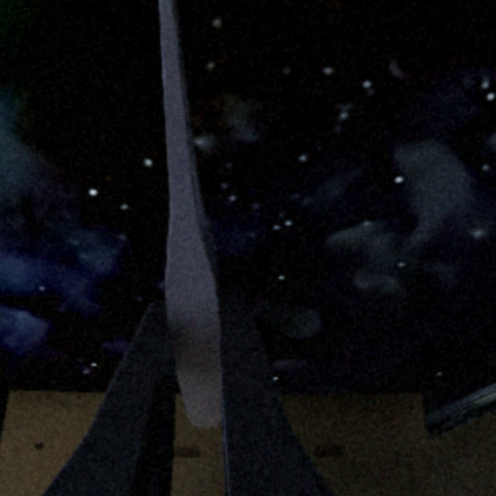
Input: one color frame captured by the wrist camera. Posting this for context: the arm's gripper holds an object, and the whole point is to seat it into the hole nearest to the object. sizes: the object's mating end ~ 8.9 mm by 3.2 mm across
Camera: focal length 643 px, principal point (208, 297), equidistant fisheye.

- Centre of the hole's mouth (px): (182, 451)
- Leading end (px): (205, 422)
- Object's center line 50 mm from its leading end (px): (196, 329)
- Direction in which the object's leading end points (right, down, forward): [0.03, 0.49, 0.87]
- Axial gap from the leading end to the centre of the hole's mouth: 24.6 mm
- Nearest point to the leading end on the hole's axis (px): (177, 413)
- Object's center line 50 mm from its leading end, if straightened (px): (199, 303)
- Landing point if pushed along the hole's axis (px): (207, 458)
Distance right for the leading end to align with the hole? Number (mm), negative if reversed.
-6.5
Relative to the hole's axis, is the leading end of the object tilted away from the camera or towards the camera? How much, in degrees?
Away, 6°
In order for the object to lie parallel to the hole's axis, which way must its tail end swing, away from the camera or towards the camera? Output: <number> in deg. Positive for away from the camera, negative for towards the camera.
6
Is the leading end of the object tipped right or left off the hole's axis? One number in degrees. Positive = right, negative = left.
1
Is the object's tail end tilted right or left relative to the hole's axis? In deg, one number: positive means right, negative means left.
-1
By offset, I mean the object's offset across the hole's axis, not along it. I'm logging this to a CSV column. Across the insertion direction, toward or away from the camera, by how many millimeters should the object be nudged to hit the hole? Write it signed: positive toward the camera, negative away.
-3.0
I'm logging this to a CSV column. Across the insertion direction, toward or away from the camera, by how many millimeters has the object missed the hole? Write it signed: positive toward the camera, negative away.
3.0
